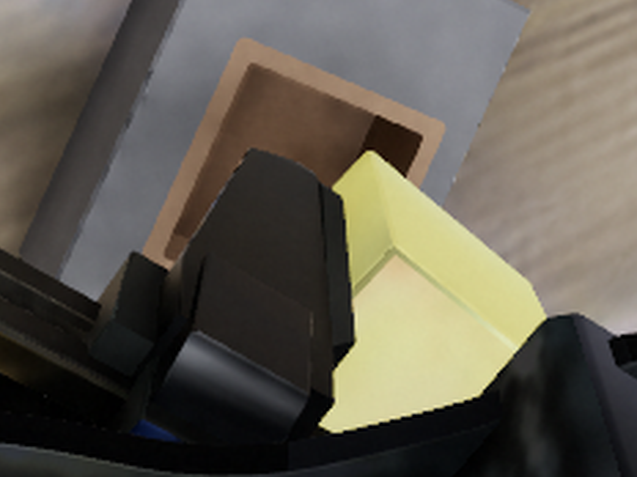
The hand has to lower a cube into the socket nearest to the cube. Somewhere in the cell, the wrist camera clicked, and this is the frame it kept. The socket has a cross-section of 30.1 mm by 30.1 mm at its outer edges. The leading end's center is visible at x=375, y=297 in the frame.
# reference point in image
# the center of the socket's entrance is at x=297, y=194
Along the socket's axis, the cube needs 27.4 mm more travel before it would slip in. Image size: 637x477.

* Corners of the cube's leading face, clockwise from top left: x=368, y=146, x=533, y=284, x=382, y=439, x=214, y=311
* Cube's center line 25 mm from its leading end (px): x=395, y=395
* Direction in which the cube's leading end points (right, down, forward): [-0.12, -0.26, 0.96]
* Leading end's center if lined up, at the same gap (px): x=368, y=253
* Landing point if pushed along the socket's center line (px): x=304, y=233
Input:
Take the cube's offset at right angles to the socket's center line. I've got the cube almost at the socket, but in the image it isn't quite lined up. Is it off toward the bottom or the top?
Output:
bottom
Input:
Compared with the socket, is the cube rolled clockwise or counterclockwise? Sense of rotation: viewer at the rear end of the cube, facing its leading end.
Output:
Clockwise
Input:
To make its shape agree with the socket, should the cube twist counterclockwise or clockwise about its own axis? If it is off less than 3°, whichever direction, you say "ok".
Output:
Counterclockwise
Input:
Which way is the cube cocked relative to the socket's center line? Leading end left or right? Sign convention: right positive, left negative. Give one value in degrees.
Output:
17
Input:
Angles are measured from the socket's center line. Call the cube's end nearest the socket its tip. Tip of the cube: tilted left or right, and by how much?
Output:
Right by 17°
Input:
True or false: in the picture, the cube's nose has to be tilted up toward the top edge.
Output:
False
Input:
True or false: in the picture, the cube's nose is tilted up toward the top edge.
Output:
True
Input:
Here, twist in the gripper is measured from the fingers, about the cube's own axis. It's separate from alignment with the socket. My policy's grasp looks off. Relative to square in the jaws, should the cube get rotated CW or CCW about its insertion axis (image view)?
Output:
CCW
